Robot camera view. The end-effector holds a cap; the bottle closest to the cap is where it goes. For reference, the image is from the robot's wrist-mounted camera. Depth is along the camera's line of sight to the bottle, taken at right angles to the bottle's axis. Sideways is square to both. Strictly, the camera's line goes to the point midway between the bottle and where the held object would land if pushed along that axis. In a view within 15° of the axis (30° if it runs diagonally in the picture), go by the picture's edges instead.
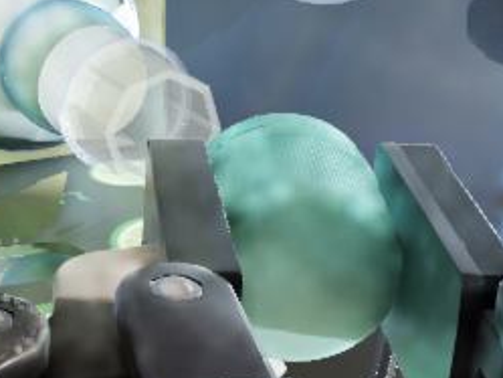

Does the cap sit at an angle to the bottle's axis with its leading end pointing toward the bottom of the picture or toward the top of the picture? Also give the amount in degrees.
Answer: 19° up

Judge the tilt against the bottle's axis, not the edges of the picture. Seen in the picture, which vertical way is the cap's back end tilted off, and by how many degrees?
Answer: Down, 19°

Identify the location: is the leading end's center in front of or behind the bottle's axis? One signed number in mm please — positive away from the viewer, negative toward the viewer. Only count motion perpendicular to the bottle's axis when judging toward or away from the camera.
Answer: -2.6

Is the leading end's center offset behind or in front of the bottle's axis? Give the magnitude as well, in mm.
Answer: 2.6 mm in front

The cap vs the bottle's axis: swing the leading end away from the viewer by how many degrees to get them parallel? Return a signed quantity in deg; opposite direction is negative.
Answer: -12

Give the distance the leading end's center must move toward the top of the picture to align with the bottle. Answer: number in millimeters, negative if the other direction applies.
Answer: -1.4

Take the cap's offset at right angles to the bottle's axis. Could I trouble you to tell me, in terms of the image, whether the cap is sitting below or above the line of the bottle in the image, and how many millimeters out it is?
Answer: Above, 1.4 mm
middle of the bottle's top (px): (163,131)
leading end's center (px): (276,195)
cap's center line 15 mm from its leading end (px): (294,254)
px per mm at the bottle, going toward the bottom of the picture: 6.2
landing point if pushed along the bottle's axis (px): (157,116)
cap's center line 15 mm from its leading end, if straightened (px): (336,236)
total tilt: 22°
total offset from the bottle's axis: 2.9 mm
